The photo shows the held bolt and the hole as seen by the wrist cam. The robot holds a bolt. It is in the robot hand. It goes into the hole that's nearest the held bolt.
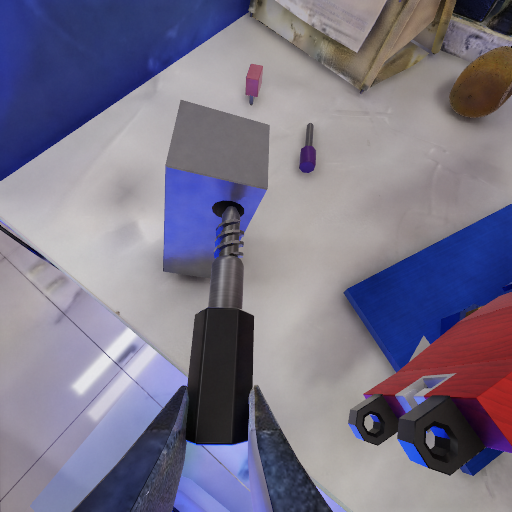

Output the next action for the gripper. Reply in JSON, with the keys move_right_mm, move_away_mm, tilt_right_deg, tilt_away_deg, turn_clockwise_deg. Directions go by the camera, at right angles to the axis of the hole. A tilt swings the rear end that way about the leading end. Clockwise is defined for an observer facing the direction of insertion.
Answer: {"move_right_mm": -1.5, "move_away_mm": 6.4, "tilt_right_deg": -1, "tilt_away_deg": -1, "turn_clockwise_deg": 0}
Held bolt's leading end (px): [231, 208]
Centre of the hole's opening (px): [228, 210]
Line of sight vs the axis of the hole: 55.7°
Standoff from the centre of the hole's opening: 3 mm
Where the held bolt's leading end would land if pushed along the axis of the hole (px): [232, 202]
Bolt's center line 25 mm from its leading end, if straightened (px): [226, 259]
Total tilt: 1.8°
